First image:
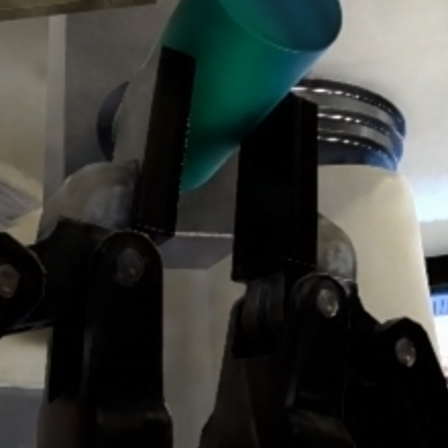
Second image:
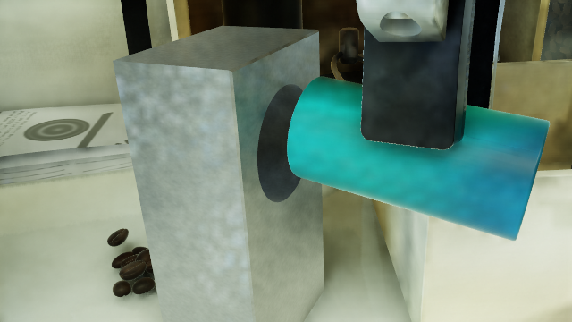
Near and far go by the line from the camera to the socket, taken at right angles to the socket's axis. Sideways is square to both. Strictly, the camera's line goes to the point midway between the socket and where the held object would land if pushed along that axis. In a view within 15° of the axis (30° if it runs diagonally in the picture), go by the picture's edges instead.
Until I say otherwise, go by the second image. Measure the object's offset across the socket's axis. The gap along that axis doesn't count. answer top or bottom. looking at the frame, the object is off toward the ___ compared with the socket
top

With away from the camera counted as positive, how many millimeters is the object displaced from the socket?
-1.5 mm

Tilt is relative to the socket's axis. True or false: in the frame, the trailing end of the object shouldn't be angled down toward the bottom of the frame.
True
